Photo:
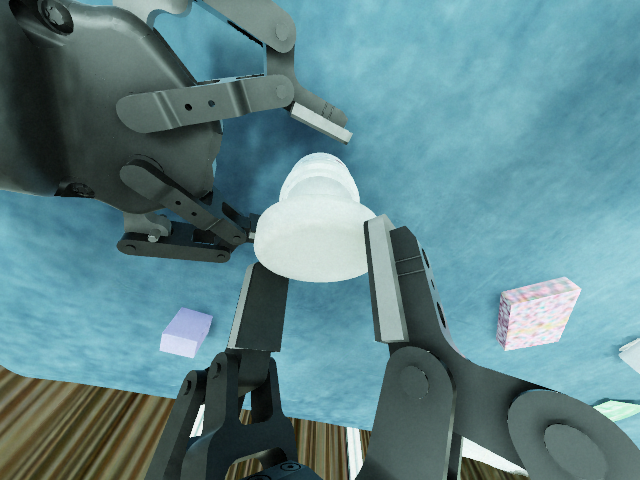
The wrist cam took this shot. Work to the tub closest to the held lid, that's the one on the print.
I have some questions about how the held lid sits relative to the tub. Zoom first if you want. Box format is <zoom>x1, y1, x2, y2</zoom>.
<zoom>210, 110, 420, 320</zoom>
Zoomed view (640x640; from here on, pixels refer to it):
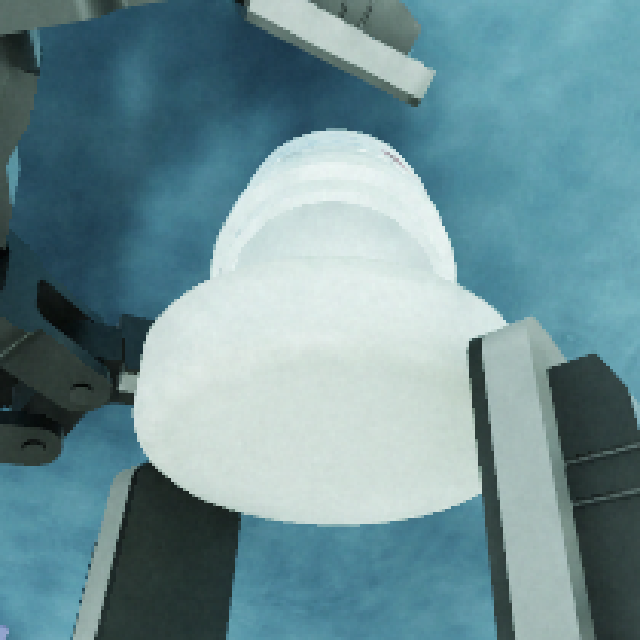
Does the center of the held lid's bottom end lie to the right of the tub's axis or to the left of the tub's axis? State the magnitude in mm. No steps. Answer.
Right, 0.5 mm
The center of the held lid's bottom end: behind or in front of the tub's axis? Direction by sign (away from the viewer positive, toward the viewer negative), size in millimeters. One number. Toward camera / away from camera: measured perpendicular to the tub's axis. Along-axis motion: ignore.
-0.3
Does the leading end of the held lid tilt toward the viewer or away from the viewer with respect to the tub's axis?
Toward
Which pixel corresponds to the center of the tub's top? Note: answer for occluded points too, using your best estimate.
(332, 308)
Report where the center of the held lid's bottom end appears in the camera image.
(332, 387)
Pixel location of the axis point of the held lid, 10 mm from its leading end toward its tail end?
(331, 445)
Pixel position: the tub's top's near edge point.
(336, 190)
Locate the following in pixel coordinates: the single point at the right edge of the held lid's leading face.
(515, 392)
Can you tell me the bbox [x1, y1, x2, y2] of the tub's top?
[217, 191, 447, 404]
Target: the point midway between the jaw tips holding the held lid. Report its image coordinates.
(326, 453)
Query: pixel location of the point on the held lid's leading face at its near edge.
(338, 253)
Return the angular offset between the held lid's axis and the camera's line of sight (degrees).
56.7°
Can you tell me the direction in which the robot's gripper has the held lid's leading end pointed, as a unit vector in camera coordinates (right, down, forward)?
[0.02, -0.84, 0.54]
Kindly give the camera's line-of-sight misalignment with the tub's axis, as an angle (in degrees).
24.6°
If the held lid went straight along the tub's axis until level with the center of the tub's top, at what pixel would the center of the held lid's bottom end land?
(335, 306)
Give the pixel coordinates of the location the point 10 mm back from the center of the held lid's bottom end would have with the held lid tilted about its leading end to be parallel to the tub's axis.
(331, 425)
